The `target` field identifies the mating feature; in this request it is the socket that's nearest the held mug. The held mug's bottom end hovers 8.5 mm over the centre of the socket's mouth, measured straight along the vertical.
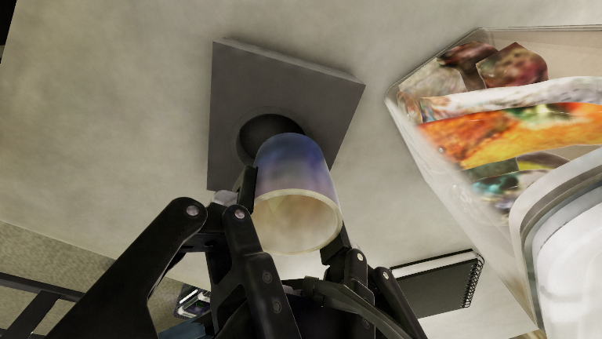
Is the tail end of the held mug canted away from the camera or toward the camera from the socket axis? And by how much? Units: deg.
away, 4°
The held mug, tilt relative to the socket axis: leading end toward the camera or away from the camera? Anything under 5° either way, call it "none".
none
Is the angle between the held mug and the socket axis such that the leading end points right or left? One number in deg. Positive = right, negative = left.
1
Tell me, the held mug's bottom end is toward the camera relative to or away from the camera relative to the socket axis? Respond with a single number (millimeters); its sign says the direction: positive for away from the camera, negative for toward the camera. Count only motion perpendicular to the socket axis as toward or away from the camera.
6.7
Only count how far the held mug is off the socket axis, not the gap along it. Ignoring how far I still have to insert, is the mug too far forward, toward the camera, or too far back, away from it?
It's too far back.
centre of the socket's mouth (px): (272, 147)
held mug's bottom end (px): (289, 160)
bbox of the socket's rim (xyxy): [236, 113, 307, 176]
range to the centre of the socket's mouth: 18.3 cm
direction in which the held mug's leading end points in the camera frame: [-0.05, -0.63, 0.78]
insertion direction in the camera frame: [-0.07, -0.57, 0.82]
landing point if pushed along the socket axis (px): (289, 155)
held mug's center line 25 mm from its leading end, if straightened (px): (291, 179)
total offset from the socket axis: 15.9 mm
